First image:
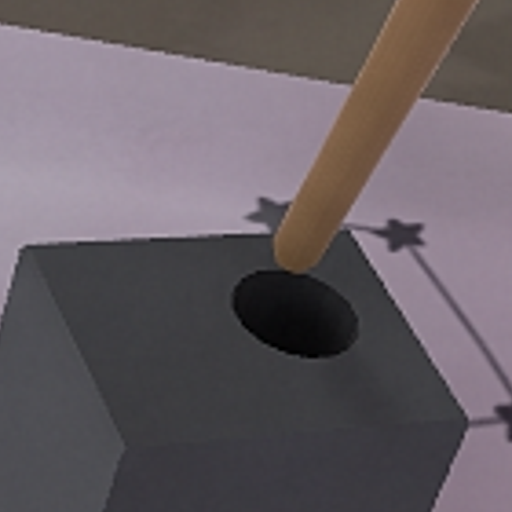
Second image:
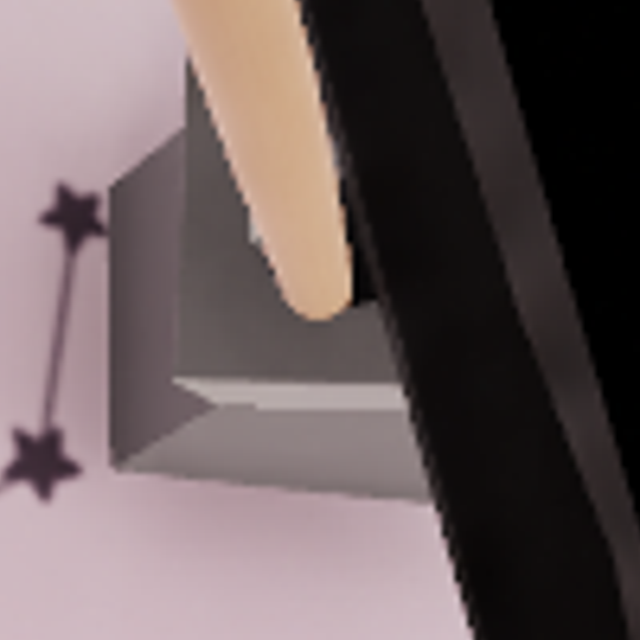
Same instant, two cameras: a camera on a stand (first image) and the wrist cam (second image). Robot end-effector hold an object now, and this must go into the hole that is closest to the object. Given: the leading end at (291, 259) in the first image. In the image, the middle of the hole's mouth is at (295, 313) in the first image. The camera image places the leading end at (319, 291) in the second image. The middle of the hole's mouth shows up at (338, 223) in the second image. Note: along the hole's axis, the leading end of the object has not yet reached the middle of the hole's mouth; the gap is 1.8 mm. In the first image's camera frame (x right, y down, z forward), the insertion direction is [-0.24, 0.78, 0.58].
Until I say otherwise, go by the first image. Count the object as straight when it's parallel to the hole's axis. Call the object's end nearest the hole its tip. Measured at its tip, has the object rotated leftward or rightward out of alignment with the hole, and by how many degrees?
Leftward, 7°
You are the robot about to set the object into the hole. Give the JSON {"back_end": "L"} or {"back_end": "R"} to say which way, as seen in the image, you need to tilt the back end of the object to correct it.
{"back_end": "L"}
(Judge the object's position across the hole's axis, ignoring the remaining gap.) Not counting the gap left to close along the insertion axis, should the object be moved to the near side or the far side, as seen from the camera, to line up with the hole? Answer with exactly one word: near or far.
near
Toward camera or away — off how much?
4.0 mm away from the camera.
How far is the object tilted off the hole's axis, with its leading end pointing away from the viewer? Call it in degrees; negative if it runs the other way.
7
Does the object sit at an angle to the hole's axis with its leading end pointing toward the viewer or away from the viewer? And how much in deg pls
7 degrees away
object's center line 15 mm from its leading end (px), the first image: (363, 130)
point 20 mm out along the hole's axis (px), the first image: (370, 108)
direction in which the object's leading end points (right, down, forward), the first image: [-0.32, 0.66, 0.68]
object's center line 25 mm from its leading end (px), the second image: (288, 185)
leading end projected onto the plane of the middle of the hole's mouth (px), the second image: (320, 293)
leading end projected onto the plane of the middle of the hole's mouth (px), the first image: (284, 276)
